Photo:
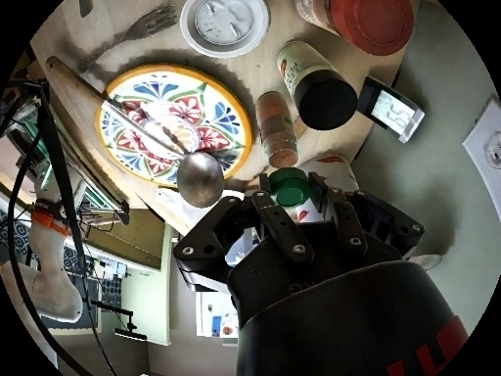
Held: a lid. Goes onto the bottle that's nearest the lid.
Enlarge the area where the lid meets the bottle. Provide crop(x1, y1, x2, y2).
crop(230, 140, 330, 240)
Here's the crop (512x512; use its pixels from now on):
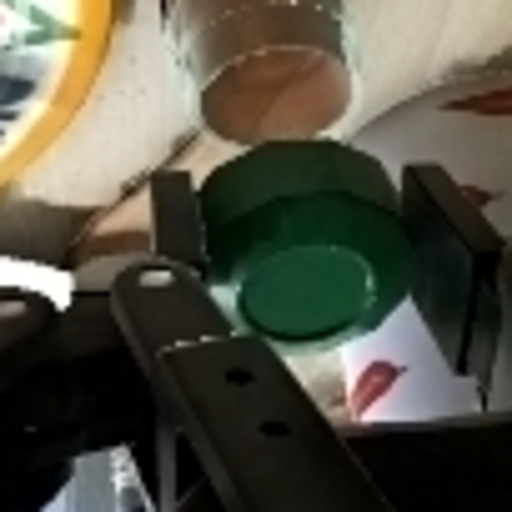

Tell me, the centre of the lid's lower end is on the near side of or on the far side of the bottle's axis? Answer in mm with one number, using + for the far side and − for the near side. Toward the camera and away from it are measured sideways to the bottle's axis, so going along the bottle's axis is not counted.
2.3

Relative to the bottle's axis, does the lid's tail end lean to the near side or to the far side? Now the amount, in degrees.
16 deg to the near side
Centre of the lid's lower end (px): (291, 226)
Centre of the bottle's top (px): (278, 104)
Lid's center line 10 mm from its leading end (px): (301, 265)
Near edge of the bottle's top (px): (266, 45)
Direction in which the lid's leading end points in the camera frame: [-0.02, -0.68, 0.73]
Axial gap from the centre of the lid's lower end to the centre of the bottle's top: 26.5 mm
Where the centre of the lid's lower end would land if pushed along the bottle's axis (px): (271, 113)
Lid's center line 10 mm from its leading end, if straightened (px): (300, 275)
